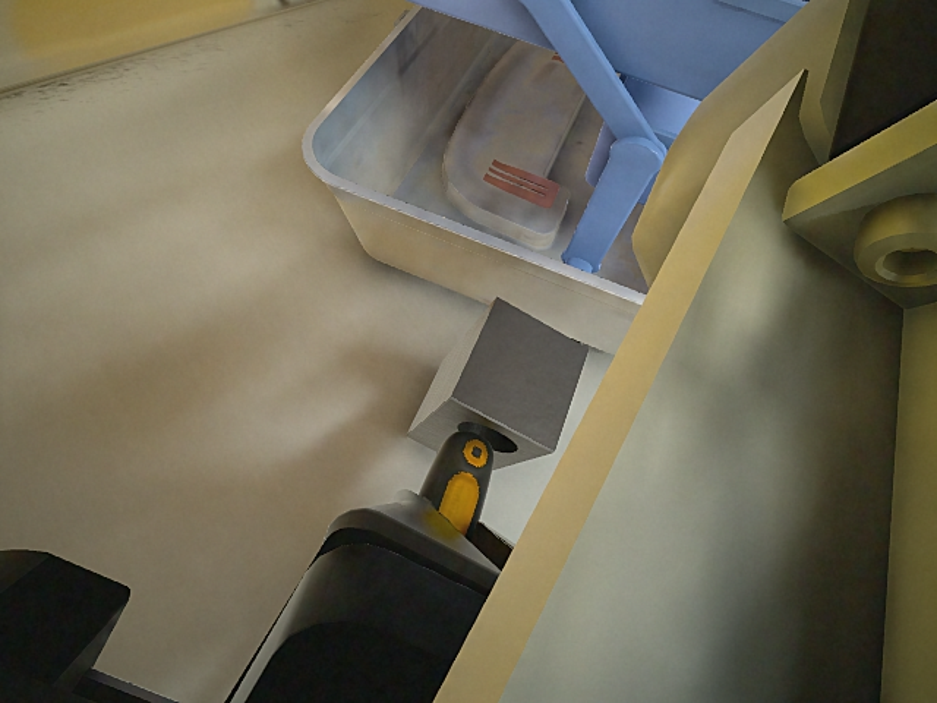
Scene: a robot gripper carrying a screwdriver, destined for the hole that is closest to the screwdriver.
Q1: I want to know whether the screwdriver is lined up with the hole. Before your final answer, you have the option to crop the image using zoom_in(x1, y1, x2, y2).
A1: zoom_in(390, 360, 570, 540)
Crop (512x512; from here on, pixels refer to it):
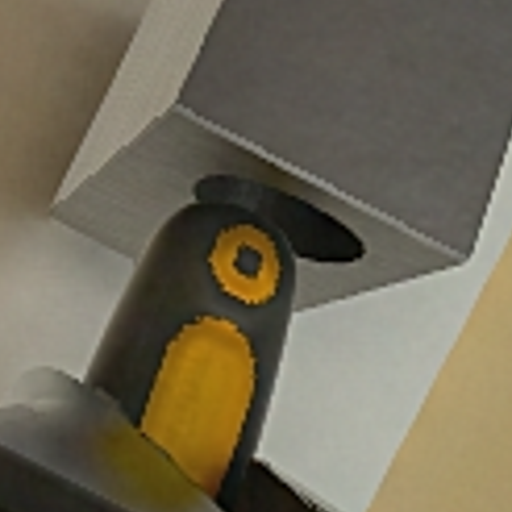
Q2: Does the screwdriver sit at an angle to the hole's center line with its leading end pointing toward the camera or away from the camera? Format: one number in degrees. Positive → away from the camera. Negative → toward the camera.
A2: 12
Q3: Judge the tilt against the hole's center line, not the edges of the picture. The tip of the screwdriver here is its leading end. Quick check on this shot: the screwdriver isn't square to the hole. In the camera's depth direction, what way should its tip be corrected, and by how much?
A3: Toward the camera, 12°
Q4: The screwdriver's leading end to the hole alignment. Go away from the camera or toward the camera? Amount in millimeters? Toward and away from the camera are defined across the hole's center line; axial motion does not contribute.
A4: Toward, 0.5 mm
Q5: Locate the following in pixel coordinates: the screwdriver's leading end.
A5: (236, 224)
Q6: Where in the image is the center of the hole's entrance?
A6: (277, 221)
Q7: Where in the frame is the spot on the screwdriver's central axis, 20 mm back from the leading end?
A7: (171, 406)
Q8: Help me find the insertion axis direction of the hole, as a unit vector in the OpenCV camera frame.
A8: [0.38, -0.82, 0.43]
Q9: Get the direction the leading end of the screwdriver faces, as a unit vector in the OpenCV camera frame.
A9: [0.30, -0.72, 0.62]
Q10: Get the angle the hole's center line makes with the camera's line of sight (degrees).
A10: 73 degrees
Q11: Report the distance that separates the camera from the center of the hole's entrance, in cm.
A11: 13.9 cm
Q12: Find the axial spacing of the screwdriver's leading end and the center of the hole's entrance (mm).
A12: 1.9 mm
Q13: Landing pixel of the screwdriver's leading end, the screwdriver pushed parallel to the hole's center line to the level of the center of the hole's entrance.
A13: (243, 208)
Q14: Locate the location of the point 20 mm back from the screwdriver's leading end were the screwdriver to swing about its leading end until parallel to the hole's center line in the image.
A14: (156, 413)
